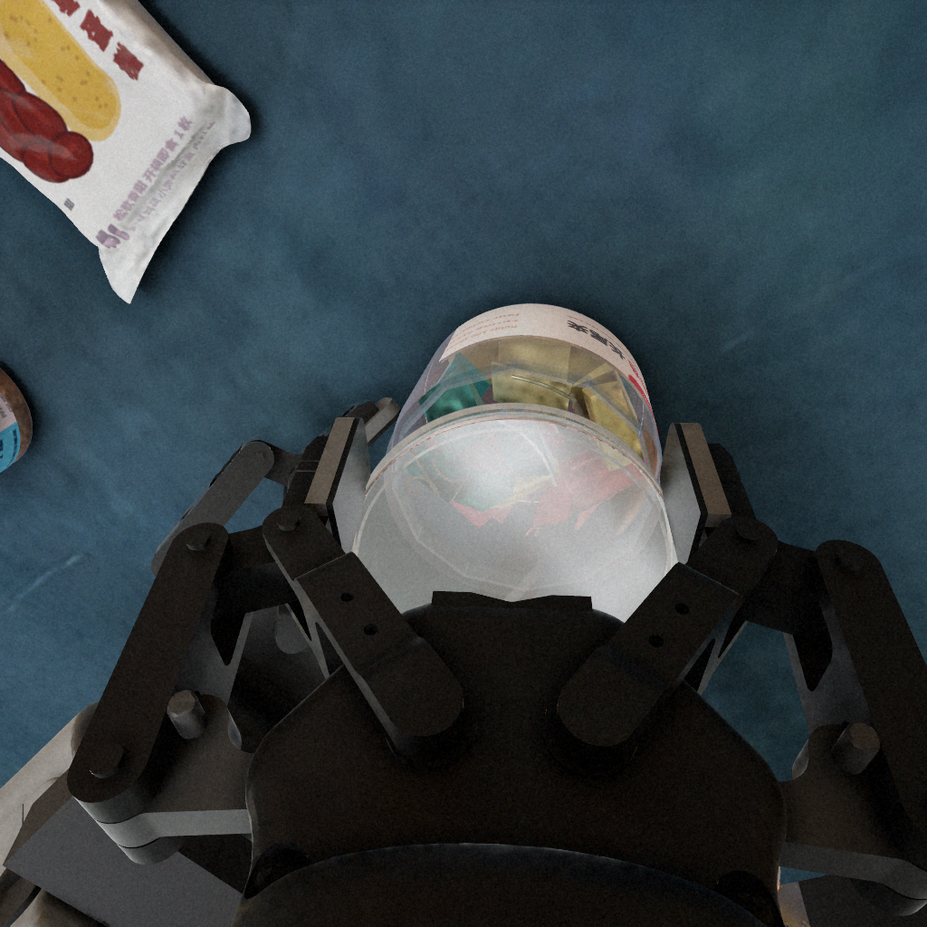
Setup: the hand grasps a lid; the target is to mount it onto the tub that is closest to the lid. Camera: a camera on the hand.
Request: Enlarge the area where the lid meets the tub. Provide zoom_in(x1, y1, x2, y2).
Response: zoom_in(250, 240, 720, 710)
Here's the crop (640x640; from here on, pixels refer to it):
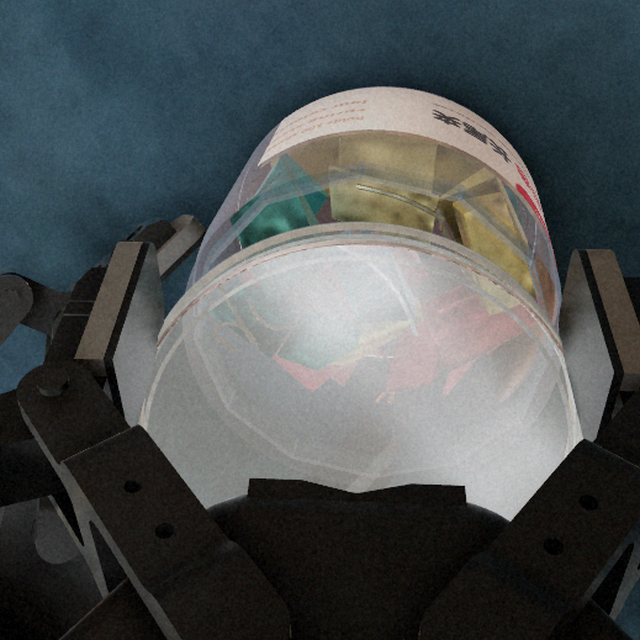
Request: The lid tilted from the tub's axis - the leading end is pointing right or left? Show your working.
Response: Leading end at [354, 430]
10 mm back along its center line: [354, 454]
If it were straight, that would be at [349, 459]
The difference has a component of 4.2 px right
At about 4.61 px/mm, that's 4.2 / 4.61 = 0.9 mm
Its back end leans asin(0.9 / 10) = 5° that way, so its leading end points left
So: left
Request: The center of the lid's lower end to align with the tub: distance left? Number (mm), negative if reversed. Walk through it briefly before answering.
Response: Leading end at [354, 430], tub at [367, 341]
Gap along the axis ≈ 31.2 mm
Pushed straight on, it lands at [365, 353]
Its miss has a component of 1.1 px left
Scale that way ≈ 3.91 px/mm
Offset = 1.1 / 3.91 = 0.3 mm
So: -0.3
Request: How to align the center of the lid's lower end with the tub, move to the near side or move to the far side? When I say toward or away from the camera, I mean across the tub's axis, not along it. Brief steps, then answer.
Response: Leading end at [354, 430], tub at [367, 341]
Gap along the axis ≈ 31.2 mm
Pushed straight on, it lands at [365, 353]
Its miss has a component of 12.5 px to the far side
Scale that way ≈ 3.22 px/mm
Offset = 12.5 / 3.22 = 3.9 mm
So: near side
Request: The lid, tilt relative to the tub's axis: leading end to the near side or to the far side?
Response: far side
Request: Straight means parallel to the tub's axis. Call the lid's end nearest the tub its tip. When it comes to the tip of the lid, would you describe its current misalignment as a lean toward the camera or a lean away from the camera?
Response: Away
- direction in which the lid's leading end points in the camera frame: [0.05, -0.38, 0.92]
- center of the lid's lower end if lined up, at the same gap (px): [357, 417]
